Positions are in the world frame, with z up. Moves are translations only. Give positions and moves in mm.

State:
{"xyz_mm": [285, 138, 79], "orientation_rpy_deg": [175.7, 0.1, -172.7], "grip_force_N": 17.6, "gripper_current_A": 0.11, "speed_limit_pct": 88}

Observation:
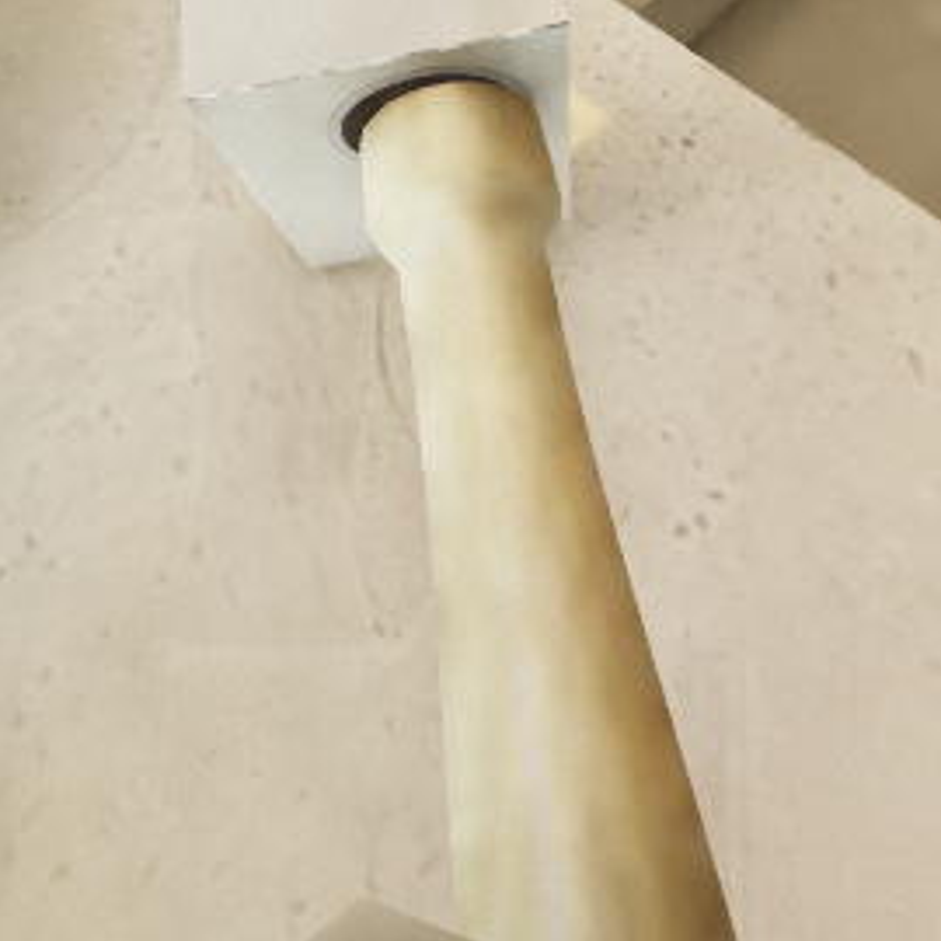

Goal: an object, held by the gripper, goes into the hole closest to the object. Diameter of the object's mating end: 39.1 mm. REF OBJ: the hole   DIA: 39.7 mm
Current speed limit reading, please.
88%

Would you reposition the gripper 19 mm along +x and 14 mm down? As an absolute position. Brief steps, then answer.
Now at [285, 138, 79]
Move by [19, 0, -14]
x: 285 + 19 = 304
y: 138 + 0 = 138
z: 79 - 14 = 65
So: [304, 138, 65]
